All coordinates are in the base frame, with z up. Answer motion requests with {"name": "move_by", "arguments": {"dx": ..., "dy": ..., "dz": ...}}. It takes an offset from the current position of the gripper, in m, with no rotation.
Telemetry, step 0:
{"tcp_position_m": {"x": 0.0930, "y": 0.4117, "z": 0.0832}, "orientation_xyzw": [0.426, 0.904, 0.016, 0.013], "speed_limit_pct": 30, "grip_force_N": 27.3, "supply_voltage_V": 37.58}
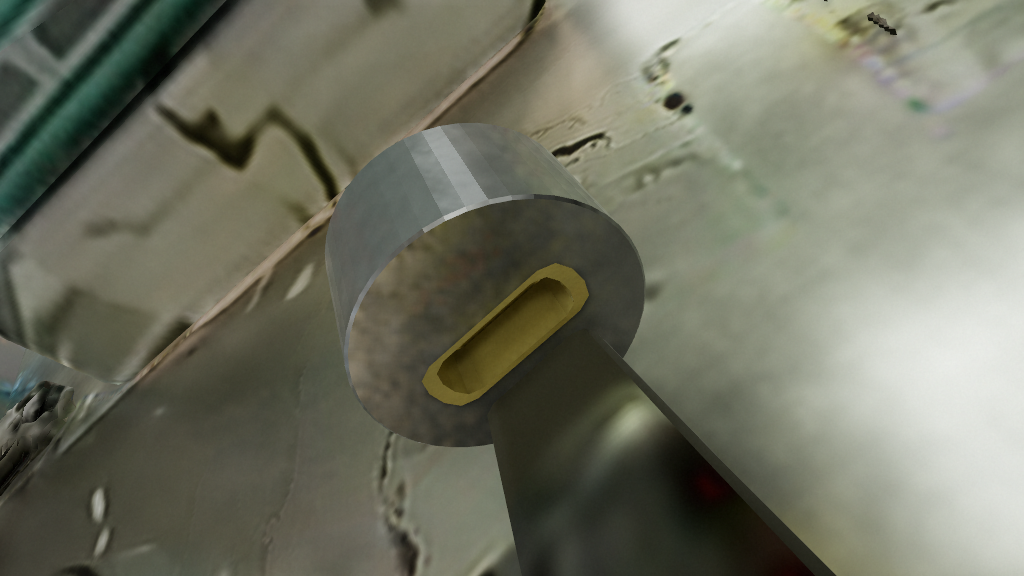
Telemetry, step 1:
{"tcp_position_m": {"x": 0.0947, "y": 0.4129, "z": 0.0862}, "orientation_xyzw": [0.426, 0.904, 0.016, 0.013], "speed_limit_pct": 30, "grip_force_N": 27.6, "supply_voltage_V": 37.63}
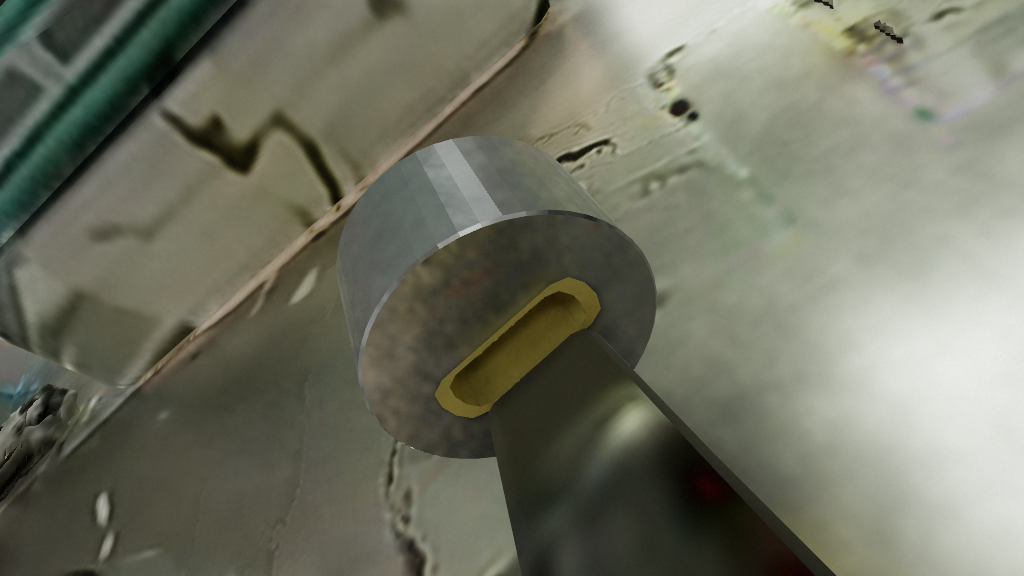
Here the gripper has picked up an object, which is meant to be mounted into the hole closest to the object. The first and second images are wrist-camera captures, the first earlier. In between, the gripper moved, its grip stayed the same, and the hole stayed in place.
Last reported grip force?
27.6 N
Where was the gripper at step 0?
{"x": 0.0930, "y": 0.4117, "z": 0.0832}
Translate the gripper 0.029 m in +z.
{"name": "move_by", "arguments": {"dx": 0.0000, "dy": 0.0000, "dz": 0.0290}}
